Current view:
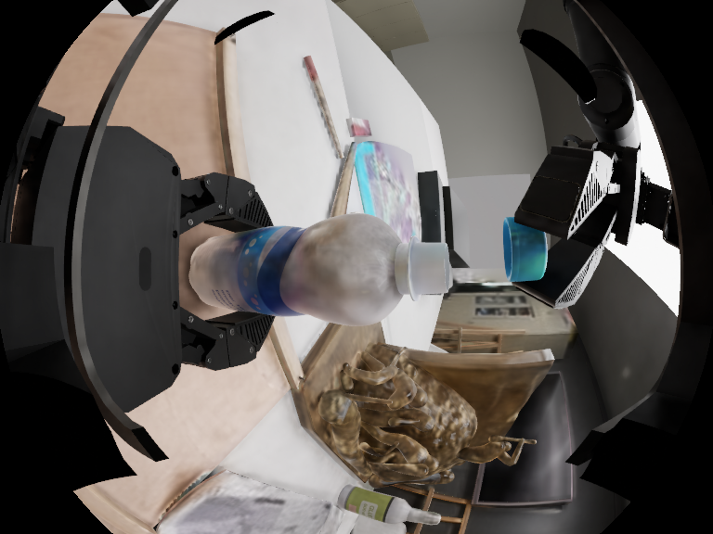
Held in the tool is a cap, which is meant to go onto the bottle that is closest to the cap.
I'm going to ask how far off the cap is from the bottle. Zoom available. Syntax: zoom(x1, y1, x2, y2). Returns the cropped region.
zoom(410, 170, 580, 340)
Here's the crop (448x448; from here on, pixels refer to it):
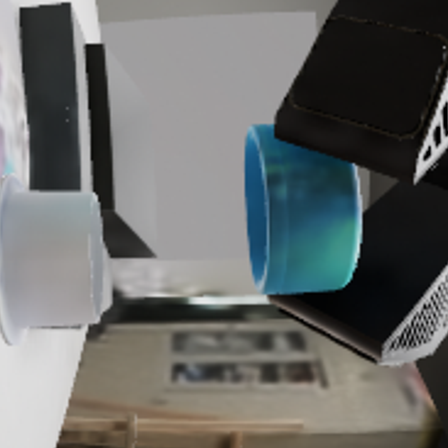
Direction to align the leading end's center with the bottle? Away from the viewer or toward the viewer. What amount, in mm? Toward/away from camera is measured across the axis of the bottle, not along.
Can't tell exactly from this view: probably between 14.0 mm toward and 4.0 mm away. A closer look or another angle would help.
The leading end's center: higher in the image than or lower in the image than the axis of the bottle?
higher
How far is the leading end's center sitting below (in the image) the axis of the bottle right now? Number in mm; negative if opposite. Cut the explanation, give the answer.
-8.2
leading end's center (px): (255, 209)
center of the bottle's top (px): (97, 257)
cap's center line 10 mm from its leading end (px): (306, 207)
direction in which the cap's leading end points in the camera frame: [-0.89, 0.04, 0.45]
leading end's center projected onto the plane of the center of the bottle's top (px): (96, 214)
